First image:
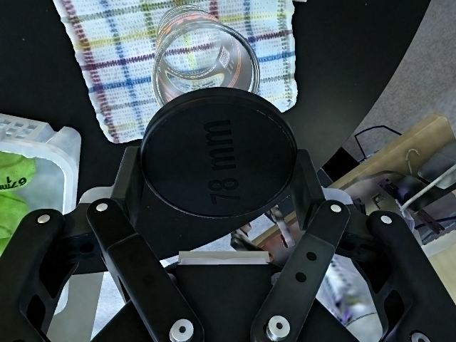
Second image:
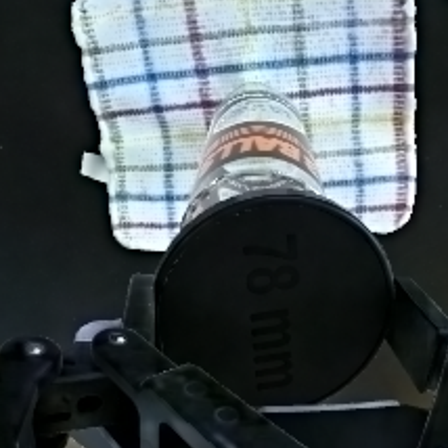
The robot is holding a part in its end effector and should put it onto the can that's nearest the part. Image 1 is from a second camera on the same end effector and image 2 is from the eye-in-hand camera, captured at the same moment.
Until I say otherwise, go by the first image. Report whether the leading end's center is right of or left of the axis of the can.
Left

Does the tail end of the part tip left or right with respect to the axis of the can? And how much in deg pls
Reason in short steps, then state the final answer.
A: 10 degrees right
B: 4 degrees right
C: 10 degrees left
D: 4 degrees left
Leading end at [219, 156]
10 mm back along its center line: [219, 169]
If it were straight, that would be at [222, 166]
The difference has a component of 3.6 px left
At about 2.01 px/mm, that's 3.6 / 2.01 = 1.8 mm
Its tail end leans asin(1.8 / 10) = 10° that way, so its leading end points right
=> C

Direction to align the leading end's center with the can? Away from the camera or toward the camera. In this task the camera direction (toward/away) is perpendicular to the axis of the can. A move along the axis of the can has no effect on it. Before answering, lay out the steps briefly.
The first image: leading end at [219, 156], can at [207, 81]
The second image: leading end at [271, 306], can at [258, 245]
Let g be the gap along the axis, d the offset away from the first image's camera, and s the offset to the right in the first image
s ≈ -8.8 mm
In the first image it looks 36.6 mm out along the axis: 0.29 g + 0.96 d + 0.07 s = 36.6
In the second image it looks 19.7 mm out along the axis: 0.5 g - 0.84 d + 0.21 s = 19.7
Solving: g = 71.8 mm, d = 17.1 mm
=> Toward

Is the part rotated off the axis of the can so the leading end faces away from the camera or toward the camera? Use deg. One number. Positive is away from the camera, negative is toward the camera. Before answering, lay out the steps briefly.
Leading end at [219, 156]
10 mm back along its center line: [219, 169]
If it were straight, that would be at [222, 166]
The difference has a component of 2.1 px away from the camera
At about 1.71 px/mm, that's 2.1 / 1.71 = 1.2 mm
Its tail end leans asin(1.2 / 10) = 7° that way, so its leading end points toward the camera
=> -7

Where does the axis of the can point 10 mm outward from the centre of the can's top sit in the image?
[209, 86]

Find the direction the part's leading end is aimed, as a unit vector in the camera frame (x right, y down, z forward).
[-0.04, -0.66, 0.75]

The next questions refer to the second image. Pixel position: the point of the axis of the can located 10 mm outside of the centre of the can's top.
[258, 256]

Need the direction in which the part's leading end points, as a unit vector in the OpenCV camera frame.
[-0.01, -0.26, 0.96]

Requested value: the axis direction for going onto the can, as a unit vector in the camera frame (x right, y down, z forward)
[0.12, -0.42, 0.90]

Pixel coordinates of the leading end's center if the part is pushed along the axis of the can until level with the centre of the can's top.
[267, 209]

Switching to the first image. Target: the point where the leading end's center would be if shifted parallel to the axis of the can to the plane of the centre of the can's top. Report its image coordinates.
[204, 108]
